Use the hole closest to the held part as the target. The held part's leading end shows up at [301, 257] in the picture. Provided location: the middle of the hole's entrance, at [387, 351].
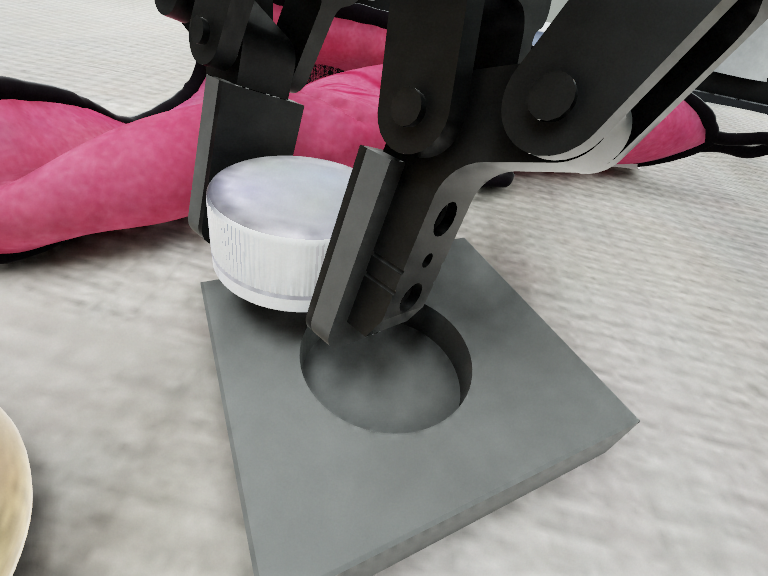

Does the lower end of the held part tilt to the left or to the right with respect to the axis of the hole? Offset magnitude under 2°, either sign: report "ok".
ok

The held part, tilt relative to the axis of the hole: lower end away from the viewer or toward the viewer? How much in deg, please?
toward, 3°

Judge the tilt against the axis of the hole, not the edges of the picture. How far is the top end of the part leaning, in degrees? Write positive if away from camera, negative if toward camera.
+3°

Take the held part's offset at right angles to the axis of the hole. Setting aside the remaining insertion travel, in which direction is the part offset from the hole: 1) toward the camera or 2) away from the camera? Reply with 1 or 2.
2

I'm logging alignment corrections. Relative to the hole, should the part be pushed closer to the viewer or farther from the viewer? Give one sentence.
It should be pushed closer to the viewer.

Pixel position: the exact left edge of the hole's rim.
[300, 344]

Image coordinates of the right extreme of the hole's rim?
[471, 358]

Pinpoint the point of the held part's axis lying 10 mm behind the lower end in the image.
[303, 221]

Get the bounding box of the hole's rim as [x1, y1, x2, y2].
[299, 292, 471, 432]

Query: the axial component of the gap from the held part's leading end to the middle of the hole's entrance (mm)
12.0 mm

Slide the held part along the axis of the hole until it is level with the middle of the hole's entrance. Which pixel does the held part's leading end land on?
[301, 292]
